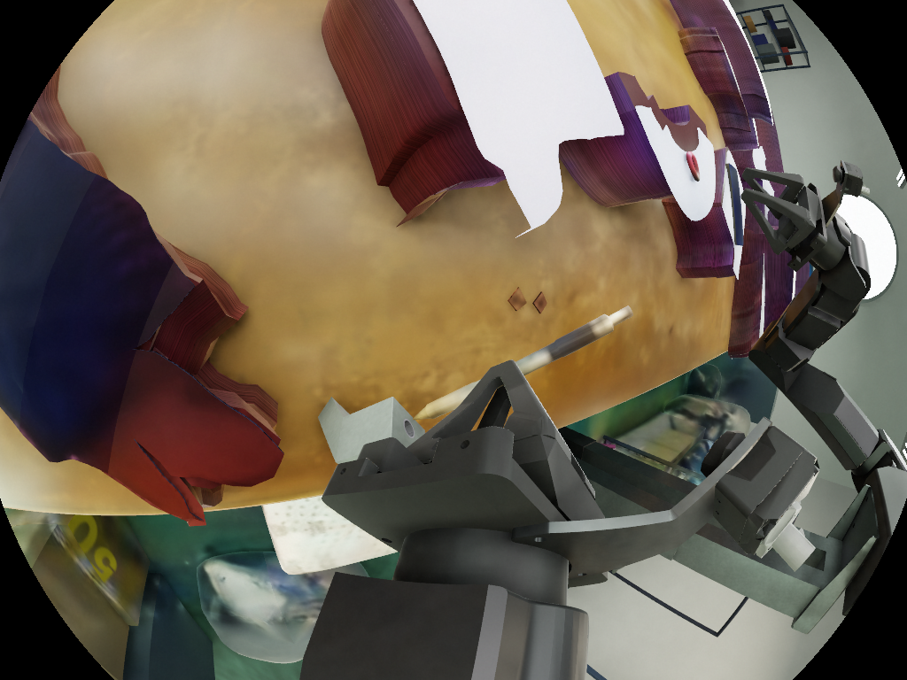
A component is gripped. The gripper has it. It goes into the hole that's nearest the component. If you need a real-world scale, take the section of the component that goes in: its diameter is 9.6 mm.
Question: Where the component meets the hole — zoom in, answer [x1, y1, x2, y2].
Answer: [370, 390, 470, 490]
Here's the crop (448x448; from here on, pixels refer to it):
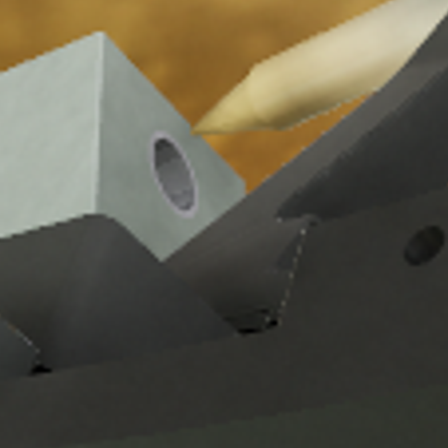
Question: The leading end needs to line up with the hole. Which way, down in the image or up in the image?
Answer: Down
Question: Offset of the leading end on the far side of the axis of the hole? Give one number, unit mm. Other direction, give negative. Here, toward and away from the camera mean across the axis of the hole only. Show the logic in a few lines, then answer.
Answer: Leading end at (192, 132), hole at (174, 174)
Gap along the axis ≈ 0.8 mm
Pushed straight in, it lands at (187, 134)
Its miss has a component of 27.6 px away from the camera
Scale that way ≈ 3.02 px/mm
Offset = 27.6 / 3.02 = 9.1 mm
Answer: 9.1
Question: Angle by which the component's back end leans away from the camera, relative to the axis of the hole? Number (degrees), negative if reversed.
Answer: -8
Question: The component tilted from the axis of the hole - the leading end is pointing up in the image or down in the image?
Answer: Down
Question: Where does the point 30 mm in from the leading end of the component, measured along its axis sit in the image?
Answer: (375, 48)
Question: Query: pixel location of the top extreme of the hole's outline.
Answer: (159, 137)
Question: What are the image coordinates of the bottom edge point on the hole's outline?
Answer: (188, 210)
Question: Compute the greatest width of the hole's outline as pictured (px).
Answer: 77 px
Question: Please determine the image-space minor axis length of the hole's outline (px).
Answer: 32 px
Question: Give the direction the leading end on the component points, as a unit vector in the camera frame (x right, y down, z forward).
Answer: [-0.83, 0.46, 0.32]
